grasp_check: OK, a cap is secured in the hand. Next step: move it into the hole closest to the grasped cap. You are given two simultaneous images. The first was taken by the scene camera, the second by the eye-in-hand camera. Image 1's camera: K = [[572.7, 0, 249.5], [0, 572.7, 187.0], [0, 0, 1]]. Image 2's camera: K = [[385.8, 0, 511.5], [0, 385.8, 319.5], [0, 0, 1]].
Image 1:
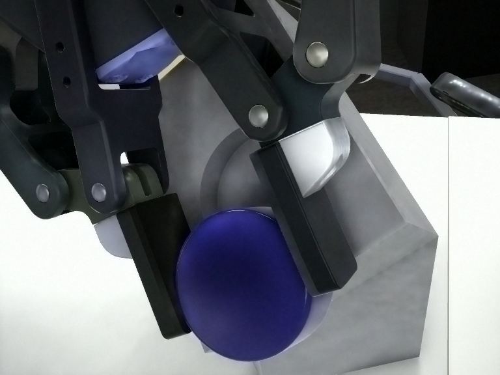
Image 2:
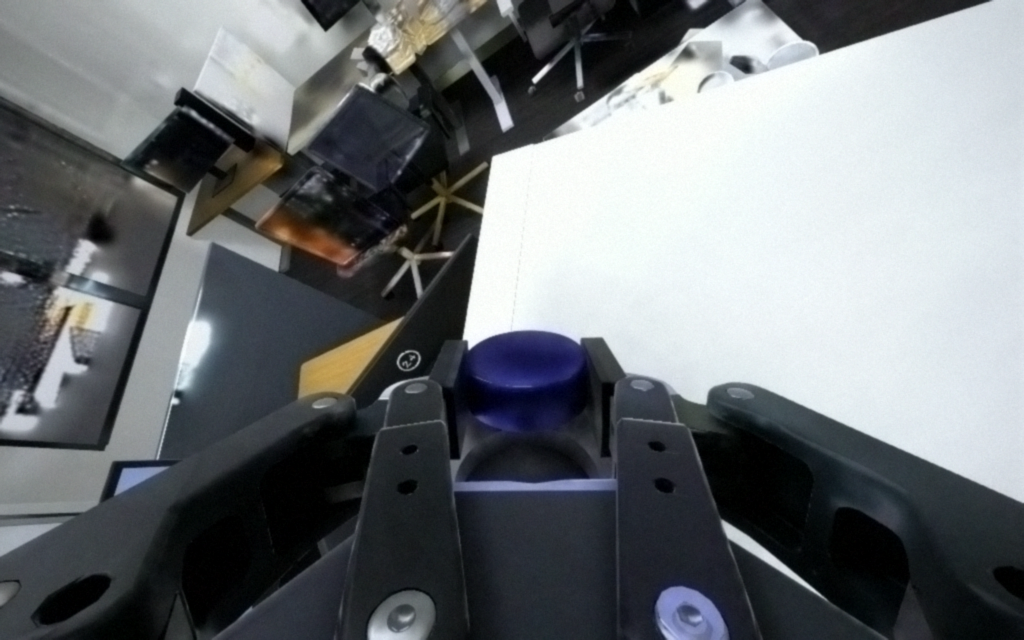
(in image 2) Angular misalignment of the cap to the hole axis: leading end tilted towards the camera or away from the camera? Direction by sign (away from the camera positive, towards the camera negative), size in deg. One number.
-12
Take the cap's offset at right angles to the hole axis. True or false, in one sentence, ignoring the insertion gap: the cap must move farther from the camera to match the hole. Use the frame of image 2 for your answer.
False, it must not move farther from the camera.
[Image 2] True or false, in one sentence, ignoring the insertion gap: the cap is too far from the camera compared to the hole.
True, it is too far from the camera.
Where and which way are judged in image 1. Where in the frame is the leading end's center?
(265, 277)
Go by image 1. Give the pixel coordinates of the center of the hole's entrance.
(256, 186)
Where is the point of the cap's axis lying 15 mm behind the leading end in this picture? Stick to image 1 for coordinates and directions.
(240, 286)
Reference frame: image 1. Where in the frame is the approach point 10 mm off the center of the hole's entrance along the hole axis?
(239, 180)
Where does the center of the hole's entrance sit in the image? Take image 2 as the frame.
(527, 483)
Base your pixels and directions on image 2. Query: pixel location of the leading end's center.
(526, 395)
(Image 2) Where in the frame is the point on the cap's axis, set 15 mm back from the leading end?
(525, 356)
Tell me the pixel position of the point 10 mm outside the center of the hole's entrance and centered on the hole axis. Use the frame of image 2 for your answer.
(526, 462)
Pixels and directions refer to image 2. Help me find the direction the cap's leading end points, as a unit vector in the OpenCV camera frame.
[0.04, 0.92, 0.40]
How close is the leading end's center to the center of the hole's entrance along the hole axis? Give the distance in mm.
6.1 mm
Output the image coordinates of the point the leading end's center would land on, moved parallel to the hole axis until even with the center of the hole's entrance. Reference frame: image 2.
(526, 407)
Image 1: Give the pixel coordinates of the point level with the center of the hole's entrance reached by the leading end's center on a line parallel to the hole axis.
(275, 278)
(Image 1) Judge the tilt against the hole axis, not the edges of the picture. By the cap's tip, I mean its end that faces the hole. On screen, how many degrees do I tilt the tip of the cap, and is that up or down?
10°, down
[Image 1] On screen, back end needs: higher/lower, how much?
Higher, 10°
